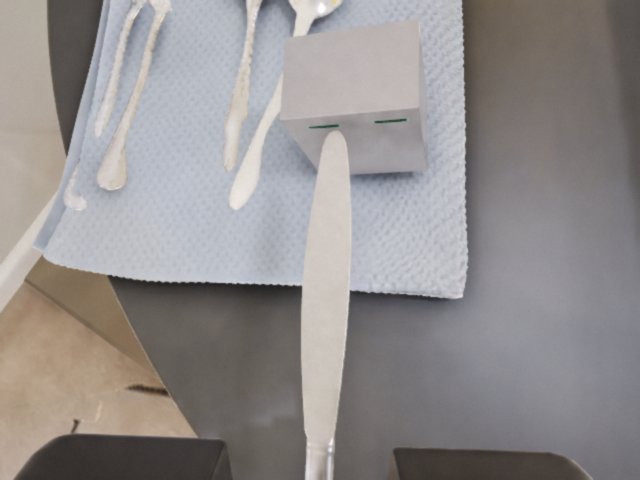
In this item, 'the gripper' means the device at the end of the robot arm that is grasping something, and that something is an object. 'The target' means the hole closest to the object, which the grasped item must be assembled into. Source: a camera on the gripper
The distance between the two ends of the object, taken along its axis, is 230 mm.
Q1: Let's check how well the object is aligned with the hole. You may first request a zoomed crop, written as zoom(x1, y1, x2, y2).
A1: zoom(280, 100, 420, 240)
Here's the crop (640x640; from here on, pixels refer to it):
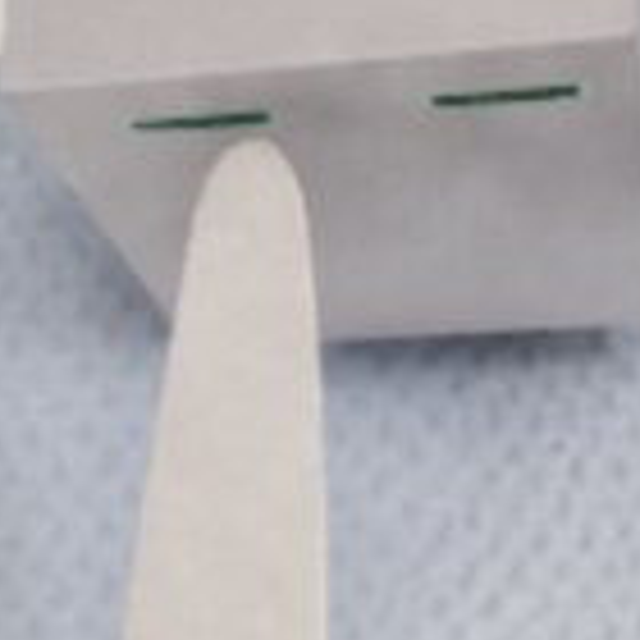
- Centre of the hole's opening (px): (201, 122)
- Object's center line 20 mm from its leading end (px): (242, 355)
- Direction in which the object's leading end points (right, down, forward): [0.05, -0.97, 0.25]
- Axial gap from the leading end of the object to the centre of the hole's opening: 4 mm
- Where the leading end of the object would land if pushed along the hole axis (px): (254, 96)
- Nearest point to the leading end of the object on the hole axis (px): (198, 166)

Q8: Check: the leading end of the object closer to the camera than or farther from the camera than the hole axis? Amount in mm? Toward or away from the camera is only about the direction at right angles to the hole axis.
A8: 5 mm closer

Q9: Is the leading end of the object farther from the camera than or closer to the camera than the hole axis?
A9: Closer

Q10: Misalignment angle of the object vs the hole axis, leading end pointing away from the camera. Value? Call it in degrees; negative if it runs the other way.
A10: 1
